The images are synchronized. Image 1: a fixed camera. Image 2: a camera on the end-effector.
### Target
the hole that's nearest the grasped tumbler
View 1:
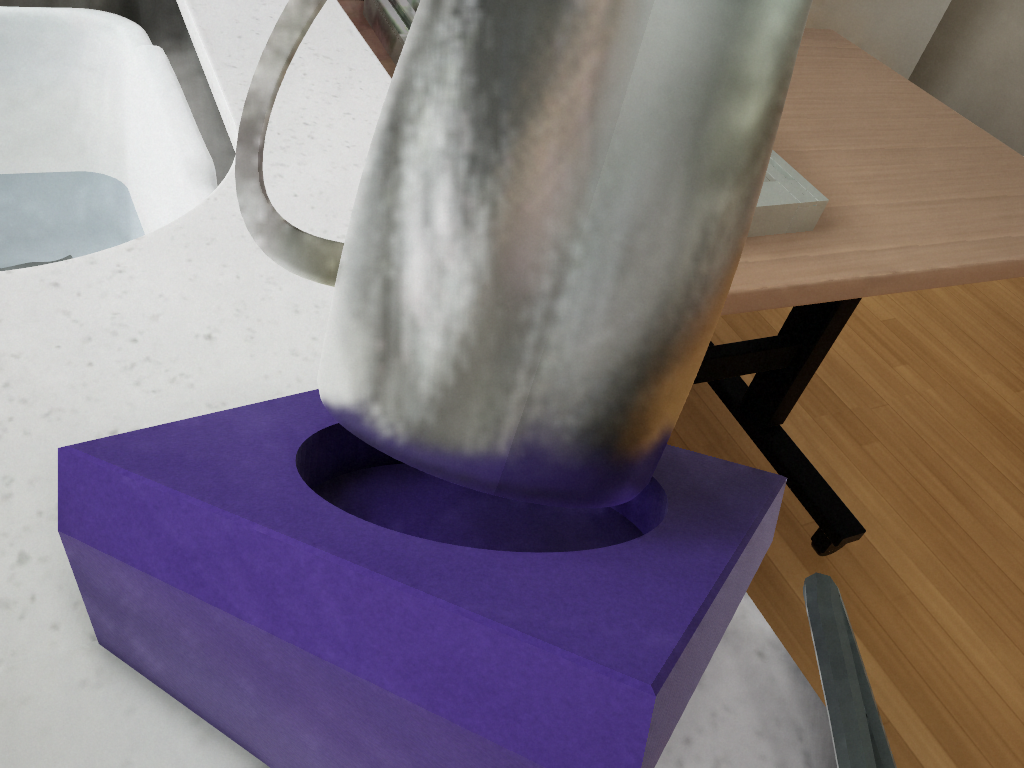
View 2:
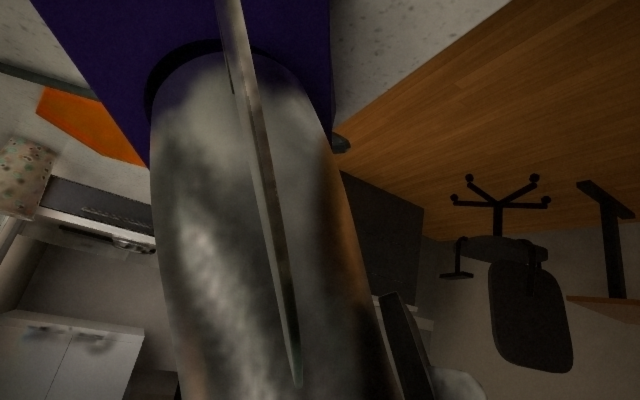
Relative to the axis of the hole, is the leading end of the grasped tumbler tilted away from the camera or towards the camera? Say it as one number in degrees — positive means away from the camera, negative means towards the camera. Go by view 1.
0
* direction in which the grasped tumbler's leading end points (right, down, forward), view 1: [-0.30, 0.93, 0.24]

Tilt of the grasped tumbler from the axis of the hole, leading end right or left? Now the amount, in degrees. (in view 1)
left, 9°
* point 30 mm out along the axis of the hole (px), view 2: x=231, y=153
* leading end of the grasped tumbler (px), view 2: x=236, y=116
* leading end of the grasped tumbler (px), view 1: x=482, y=432
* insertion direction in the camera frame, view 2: [-0.21, -0.77, 0.60]
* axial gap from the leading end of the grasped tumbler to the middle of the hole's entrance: 6 mm

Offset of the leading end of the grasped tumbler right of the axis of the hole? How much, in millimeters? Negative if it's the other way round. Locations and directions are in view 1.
-2

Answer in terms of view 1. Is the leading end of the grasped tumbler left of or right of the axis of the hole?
left

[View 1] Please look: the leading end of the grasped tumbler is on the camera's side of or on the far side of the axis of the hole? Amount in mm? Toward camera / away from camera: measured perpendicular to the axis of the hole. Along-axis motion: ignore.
far side, 6 mm

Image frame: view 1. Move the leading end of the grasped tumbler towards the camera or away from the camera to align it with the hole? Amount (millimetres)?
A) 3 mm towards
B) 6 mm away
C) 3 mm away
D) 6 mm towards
D
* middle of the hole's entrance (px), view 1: x=484, y=467
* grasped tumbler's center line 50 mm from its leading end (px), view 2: x=252, y=193
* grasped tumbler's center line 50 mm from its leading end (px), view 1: x=548, y=226
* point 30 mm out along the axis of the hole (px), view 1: x=502, y=340
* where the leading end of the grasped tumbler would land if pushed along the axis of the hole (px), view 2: x=235, y=109
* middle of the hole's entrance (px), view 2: x=229, y=116
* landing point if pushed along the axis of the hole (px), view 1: x=479, y=458
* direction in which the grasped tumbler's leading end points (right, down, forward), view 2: [-0.28, -0.84, 0.47]
